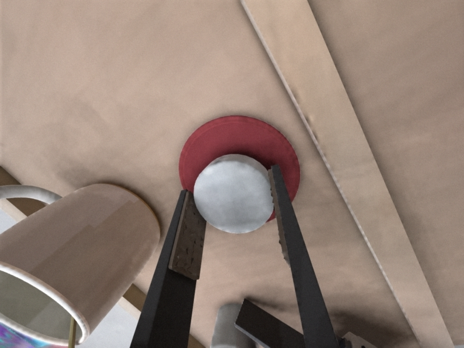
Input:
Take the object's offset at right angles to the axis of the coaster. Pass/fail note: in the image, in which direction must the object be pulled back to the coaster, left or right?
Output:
Left
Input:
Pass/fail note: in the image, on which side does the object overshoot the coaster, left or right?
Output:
Right
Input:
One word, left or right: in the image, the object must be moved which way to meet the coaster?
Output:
left
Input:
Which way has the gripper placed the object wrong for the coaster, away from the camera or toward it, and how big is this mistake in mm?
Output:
Away from the camera, 1.3 mm.
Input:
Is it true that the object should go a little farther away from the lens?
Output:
No
